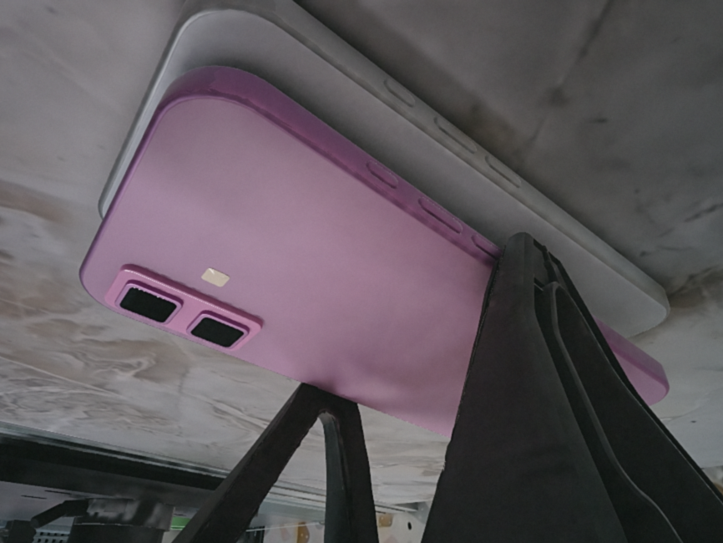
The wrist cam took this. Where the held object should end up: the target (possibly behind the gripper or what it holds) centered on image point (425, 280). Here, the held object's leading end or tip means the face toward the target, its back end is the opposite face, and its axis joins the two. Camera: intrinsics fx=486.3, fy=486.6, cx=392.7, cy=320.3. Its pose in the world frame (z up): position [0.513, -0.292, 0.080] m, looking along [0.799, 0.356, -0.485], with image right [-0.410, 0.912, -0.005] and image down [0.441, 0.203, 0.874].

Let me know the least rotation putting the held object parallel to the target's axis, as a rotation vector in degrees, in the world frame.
[-4, 4, 0]
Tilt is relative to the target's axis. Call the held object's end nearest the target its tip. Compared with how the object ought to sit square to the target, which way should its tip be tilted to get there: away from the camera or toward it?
Toward it
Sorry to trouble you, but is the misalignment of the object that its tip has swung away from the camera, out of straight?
Yes
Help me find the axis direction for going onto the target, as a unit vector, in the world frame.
[0.00, 0.00, -1.00]
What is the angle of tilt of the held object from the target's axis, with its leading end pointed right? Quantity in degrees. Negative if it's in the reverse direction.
1
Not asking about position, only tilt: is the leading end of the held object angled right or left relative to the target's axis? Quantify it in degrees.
right, 1°
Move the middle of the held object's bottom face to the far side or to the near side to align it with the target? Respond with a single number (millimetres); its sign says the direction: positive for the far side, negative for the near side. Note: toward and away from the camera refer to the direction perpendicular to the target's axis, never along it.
-6
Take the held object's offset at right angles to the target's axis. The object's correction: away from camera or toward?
Toward the camera.
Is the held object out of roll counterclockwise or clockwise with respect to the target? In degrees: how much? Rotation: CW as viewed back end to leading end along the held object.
0°
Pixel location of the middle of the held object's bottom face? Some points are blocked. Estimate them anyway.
(413, 328)
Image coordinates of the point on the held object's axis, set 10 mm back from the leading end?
(413, 361)
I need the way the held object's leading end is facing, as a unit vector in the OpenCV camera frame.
[0.03, -0.82, 0.57]
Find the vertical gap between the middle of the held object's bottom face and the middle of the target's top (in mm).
11 mm
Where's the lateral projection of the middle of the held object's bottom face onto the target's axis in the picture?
(426, 316)
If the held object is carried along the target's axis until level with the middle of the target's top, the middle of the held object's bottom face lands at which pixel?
(413, 293)
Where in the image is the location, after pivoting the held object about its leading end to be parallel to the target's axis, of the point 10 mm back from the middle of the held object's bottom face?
(414, 363)
